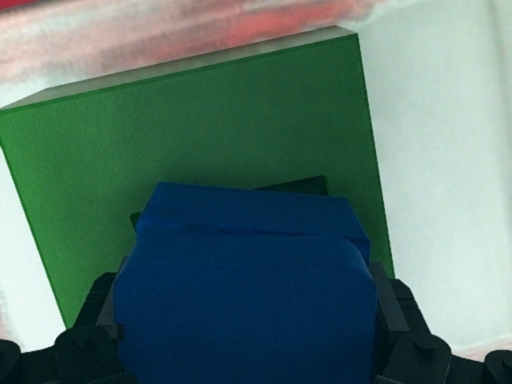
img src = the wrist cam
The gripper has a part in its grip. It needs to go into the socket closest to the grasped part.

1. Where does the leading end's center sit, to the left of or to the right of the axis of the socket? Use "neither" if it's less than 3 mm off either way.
neither

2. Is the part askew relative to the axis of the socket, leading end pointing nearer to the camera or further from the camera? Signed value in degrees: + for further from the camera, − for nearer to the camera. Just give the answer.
1

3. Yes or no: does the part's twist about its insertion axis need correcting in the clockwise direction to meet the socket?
No

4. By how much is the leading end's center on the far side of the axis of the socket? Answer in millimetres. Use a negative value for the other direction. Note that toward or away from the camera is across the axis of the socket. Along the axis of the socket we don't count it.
-3.6

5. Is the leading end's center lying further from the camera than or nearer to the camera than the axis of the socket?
Nearer

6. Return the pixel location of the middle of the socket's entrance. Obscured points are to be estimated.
[252, 276]

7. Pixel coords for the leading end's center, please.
[251, 270]

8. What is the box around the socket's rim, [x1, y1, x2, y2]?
[129, 172, 366, 370]

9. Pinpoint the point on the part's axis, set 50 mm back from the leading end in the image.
[252, 352]

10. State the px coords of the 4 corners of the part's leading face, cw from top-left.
[158, 180], [358, 197], [335, 352], [151, 338]

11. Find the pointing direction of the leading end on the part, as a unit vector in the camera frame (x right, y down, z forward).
[-0.01, -0.29, 0.96]

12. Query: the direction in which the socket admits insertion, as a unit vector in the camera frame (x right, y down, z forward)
[0.00, -0.31, 0.95]

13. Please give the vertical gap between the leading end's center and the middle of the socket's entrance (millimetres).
2.5 mm

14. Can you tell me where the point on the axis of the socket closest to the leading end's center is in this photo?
[252, 280]

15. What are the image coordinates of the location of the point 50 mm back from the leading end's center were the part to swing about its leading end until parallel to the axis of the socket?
[249, 355]

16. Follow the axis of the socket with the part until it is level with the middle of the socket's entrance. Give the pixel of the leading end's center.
[251, 267]
